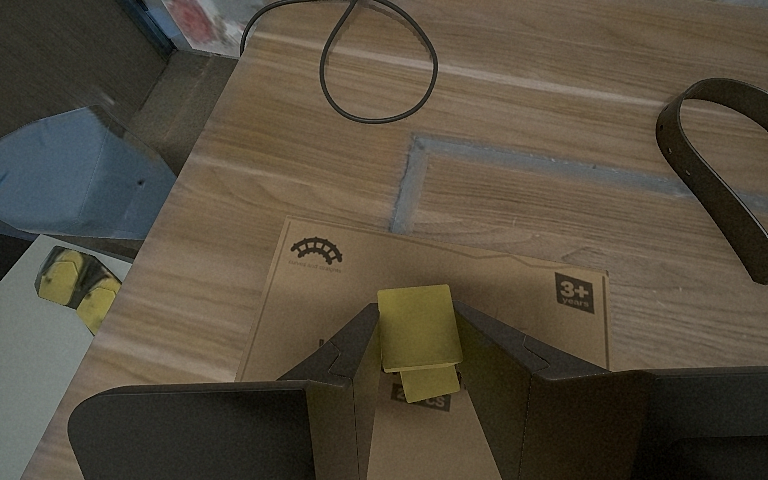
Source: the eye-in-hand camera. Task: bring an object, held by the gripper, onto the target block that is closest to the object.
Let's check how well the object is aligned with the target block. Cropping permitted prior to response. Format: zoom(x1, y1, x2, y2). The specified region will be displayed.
zoom(300, 210, 520, 430)
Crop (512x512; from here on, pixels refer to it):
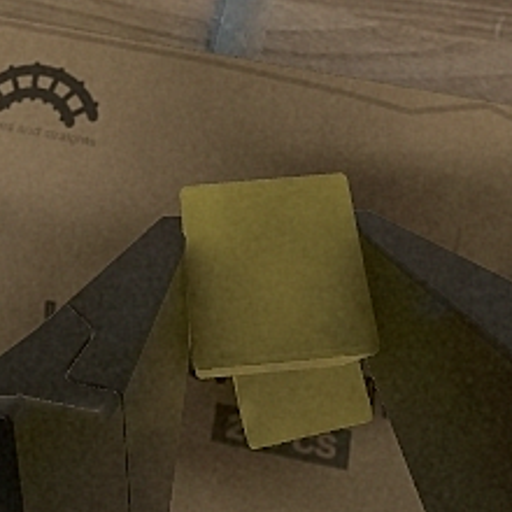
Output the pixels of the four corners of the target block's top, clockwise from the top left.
(220, 314), (340, 287), (376, 422), (249, 452)
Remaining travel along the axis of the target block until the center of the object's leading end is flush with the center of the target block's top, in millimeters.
Can't tell exactly from nearly end-on: roughly 13 to 29 mm. A side view would settle it.
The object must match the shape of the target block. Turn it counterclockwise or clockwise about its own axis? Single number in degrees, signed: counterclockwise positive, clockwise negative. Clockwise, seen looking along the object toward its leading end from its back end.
+7
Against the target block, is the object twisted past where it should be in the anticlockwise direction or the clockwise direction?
clockwise
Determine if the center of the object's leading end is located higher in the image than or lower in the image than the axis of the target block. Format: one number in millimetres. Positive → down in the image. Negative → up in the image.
-14.7
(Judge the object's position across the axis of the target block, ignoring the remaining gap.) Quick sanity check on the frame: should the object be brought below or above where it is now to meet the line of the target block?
Below
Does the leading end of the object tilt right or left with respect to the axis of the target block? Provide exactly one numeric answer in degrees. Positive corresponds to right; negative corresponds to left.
0
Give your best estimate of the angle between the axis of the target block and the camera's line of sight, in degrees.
10
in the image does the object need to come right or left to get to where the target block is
right
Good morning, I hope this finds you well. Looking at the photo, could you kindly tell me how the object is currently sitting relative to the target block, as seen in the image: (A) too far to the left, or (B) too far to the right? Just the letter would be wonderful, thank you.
A
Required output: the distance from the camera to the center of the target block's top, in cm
14.5 cm
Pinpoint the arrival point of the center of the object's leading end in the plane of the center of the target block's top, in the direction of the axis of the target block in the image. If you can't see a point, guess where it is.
(252, 290)
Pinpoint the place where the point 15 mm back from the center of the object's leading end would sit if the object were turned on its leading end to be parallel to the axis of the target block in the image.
(270, 295)
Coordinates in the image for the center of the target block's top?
(296, 367)
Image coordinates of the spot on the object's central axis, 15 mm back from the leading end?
(269, 277)
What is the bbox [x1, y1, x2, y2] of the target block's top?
[220, 287, 376, 452]
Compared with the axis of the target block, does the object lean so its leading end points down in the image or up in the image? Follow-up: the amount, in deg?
10° down
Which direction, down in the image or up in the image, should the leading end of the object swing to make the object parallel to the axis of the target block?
Up
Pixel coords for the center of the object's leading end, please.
(261, 292)
